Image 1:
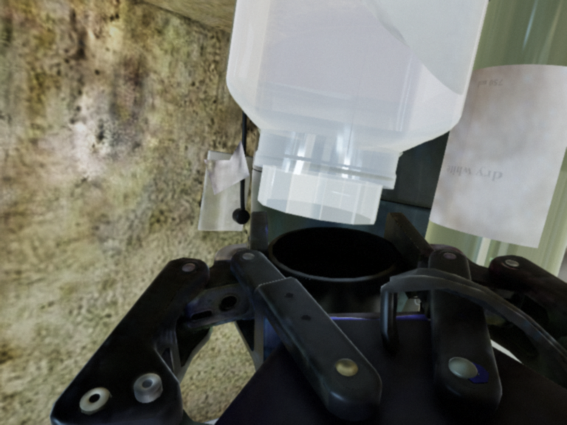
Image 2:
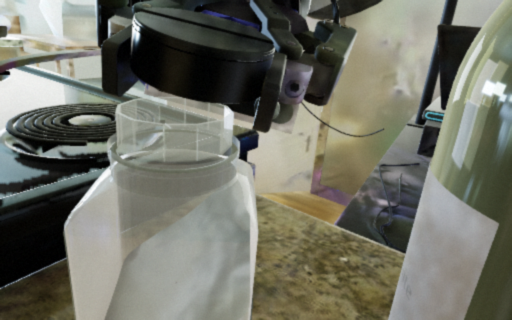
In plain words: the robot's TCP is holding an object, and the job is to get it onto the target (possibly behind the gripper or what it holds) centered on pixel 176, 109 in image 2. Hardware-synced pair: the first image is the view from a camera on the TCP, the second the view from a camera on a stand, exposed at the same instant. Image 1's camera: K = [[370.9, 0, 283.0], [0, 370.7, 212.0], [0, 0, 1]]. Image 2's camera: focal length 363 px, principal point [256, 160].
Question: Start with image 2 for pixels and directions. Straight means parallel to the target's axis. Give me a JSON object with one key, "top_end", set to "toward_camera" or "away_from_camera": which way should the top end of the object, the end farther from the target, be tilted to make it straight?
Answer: {"top_end": "away_from_camera"}
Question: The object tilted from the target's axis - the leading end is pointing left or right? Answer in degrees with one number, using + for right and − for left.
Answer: -7.5
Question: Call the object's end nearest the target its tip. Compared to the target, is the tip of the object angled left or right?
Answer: Left.
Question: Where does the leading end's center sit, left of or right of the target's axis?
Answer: right
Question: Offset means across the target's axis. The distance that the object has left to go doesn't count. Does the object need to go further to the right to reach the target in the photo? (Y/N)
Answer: N
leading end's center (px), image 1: [333, 249]
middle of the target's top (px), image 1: [316, 210]
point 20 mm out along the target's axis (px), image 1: [307, 256]
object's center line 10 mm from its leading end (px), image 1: [332, 271]
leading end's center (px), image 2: [199, 75]
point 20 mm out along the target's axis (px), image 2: [175, 60]
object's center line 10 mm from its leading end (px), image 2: [203, 51]
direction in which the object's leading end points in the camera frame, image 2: [-0.24, 0.83, 0.50]
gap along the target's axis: 14.7 mm
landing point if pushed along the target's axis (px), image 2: [199, 109]
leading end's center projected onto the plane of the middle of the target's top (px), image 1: [339, 214]
